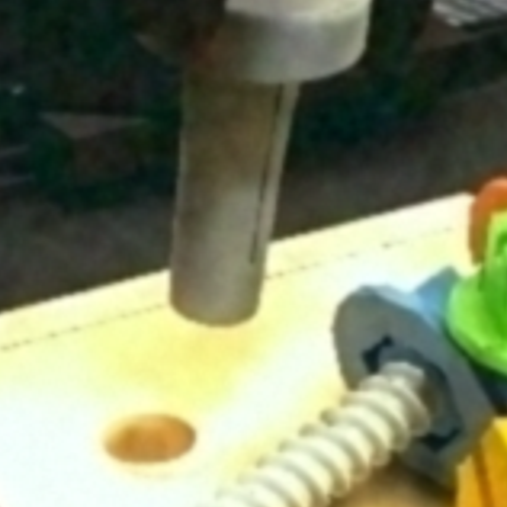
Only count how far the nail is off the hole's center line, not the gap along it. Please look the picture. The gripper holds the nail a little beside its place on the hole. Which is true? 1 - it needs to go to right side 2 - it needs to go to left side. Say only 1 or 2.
2

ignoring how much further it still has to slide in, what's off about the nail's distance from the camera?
it's too far

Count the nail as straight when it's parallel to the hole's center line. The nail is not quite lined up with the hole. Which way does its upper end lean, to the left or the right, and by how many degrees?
To the right, 7°

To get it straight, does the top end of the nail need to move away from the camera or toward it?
Away

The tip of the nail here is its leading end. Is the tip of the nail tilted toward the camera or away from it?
away
